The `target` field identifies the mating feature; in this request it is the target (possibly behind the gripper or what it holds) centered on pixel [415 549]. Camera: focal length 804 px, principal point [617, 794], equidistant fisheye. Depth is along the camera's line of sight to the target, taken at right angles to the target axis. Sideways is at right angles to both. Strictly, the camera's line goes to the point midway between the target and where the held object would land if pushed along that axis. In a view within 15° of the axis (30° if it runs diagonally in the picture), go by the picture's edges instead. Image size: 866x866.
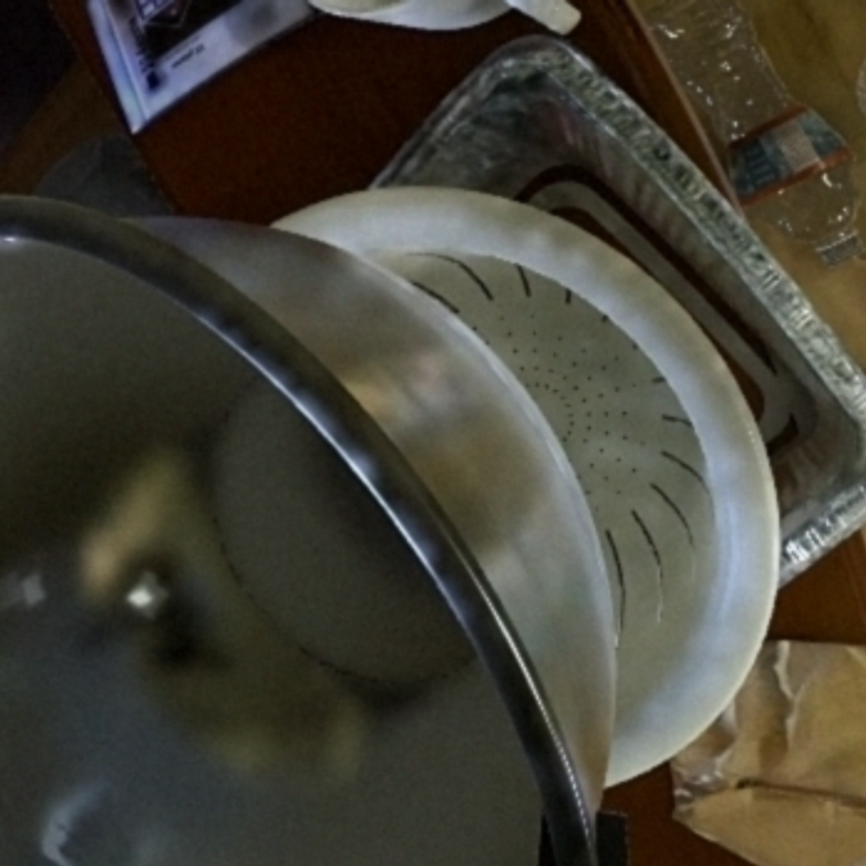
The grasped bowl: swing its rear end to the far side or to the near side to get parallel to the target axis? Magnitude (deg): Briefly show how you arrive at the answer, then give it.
If it were straight, the grasped bowl would be seen about 41° from end-on
It's seen about 40° from end-on
Its rear end leans 41 - 40 = 1° to the near side, so its leading end points to the far side
Answer: 1° to the far side
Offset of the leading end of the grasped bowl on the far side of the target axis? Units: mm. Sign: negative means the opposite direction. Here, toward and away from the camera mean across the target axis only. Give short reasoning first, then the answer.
Leading end at [353, 527], target at [415, 549]
Gap along the axis ≈ 22.2 mm
Pushed straight in, it lands at [381, 500]
Its miss has a component of 13.1 px to the near side
Scale that way ≈ 2.13 px/mm
Offset = 13.1 / 2.13 = 6.2 mm
Answer: -6.2
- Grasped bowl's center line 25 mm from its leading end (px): [313, 558]
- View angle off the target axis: 39°
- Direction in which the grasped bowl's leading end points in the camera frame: [0.26, -0.65, 0.72]
